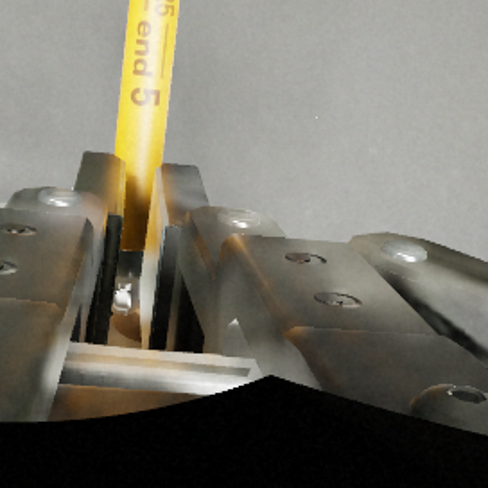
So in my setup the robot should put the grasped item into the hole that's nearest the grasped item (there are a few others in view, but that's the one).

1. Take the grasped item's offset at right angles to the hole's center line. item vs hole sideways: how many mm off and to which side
3.4 mm, left
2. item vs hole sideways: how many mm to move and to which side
3.4 mm, right
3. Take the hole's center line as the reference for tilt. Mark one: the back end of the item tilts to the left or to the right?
left
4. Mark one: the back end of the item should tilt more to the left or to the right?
right
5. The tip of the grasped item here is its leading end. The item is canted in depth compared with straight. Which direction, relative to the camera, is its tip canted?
Toward the camera
